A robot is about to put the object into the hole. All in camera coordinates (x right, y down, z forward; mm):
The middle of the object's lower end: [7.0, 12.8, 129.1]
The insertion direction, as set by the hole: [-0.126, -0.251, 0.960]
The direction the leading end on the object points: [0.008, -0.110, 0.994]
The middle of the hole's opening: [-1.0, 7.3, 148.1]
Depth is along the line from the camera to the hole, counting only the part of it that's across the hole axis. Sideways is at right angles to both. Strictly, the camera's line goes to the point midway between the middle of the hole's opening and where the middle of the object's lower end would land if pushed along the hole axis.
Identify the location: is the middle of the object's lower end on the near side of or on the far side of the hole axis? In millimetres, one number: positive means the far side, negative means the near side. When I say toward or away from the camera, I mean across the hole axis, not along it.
2.7
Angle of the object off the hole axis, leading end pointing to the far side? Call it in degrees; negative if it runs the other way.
11
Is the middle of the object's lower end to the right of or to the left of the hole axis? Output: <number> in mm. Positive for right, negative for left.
4.8
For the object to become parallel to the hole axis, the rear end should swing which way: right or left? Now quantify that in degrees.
right, 4 degrees
